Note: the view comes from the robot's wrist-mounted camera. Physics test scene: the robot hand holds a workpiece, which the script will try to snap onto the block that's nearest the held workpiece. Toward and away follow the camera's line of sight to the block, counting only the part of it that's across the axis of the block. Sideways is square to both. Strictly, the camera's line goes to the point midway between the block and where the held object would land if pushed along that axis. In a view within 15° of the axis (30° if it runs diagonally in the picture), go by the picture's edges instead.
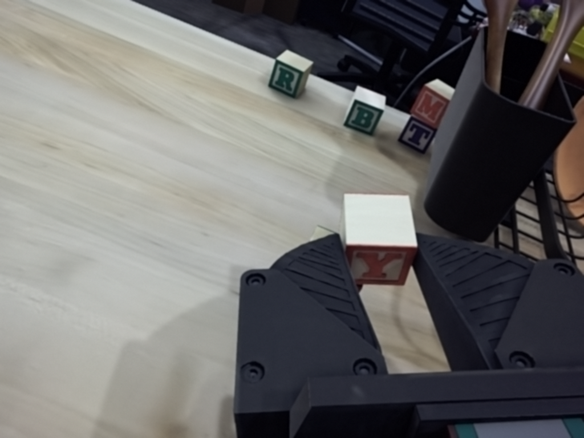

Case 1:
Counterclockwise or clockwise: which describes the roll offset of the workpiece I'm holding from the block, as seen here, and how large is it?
Counterclockwise, 13°.

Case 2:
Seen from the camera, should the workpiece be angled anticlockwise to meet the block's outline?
No

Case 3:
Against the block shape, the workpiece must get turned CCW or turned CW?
CW

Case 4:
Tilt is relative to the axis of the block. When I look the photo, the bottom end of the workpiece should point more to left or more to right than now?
left

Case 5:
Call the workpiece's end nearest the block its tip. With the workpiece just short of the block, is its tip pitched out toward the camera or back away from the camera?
Back away from the camera

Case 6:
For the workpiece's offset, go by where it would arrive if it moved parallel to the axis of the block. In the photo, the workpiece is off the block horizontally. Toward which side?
The right side

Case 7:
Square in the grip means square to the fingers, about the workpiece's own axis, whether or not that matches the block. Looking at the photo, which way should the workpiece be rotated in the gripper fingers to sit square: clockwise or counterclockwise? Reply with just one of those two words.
counterclockwise
